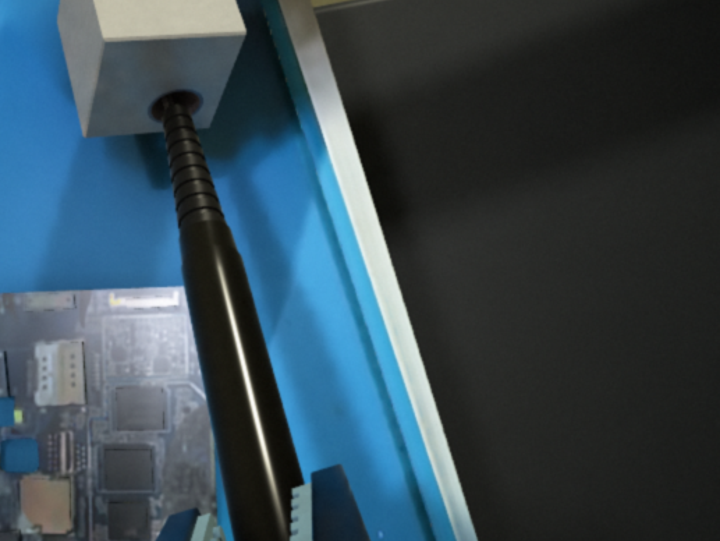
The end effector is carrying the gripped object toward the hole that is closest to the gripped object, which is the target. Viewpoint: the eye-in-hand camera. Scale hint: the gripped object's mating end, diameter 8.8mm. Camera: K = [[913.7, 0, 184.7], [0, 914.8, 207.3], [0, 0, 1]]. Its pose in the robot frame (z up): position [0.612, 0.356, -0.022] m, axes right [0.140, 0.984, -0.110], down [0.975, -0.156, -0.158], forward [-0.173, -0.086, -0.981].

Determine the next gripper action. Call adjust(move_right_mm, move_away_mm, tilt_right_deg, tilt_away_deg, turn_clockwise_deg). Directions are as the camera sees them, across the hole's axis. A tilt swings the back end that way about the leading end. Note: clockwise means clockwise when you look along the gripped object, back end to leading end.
adjust(0.4, 2.6, 2, 12, 0)

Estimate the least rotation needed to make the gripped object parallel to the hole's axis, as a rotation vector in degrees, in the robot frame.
[-2, 12, 1]

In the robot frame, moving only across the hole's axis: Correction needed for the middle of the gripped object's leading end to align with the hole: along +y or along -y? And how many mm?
0 mm

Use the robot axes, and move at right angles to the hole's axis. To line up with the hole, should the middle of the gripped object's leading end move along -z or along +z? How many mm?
2 mm -z

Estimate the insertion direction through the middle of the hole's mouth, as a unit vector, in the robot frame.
[-0.95, -0.14, -0.29]

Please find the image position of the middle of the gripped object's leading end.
(175, 112)

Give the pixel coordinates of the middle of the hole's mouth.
(175, 106)

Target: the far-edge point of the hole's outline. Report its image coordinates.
(179, 120)

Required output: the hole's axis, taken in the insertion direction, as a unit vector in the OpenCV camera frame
[-0.24, -0.85, 0.46]

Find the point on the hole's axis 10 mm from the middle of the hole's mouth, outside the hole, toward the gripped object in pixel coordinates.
(186, 143)

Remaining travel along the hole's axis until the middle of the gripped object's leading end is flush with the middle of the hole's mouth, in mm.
3 mm

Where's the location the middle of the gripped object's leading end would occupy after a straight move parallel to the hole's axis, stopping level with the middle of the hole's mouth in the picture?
(172, 100)

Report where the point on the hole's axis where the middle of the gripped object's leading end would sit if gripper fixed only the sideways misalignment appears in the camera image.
(178, 117)
